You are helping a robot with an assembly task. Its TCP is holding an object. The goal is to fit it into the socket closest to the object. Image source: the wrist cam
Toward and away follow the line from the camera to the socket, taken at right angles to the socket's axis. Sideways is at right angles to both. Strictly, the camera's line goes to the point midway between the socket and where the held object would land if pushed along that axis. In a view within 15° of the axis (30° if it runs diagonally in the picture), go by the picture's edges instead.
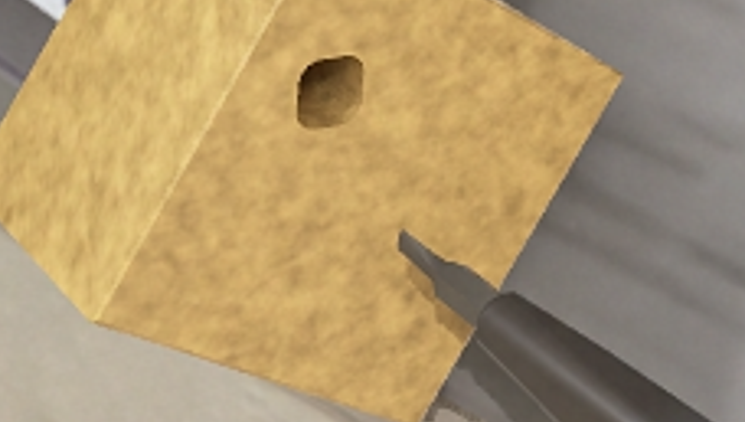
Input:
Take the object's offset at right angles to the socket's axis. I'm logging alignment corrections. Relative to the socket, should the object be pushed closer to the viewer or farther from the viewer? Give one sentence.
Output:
It should be pushed farther from the viewer.
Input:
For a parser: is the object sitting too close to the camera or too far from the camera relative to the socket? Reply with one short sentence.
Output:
It is too close to the camera.
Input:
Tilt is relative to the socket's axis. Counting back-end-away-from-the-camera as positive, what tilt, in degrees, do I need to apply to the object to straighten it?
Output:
-11.7 degrees
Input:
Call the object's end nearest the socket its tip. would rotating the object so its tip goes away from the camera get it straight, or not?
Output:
yes
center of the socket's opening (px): (330, 92)
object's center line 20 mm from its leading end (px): (534, 348)
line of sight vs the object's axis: 55.1°
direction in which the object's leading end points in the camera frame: [-0.67, -0.47, 0.58]
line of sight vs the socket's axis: 39.2°
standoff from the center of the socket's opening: 28 mm
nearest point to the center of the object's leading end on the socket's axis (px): (470, 196)
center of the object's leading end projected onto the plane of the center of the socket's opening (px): (264, 129)
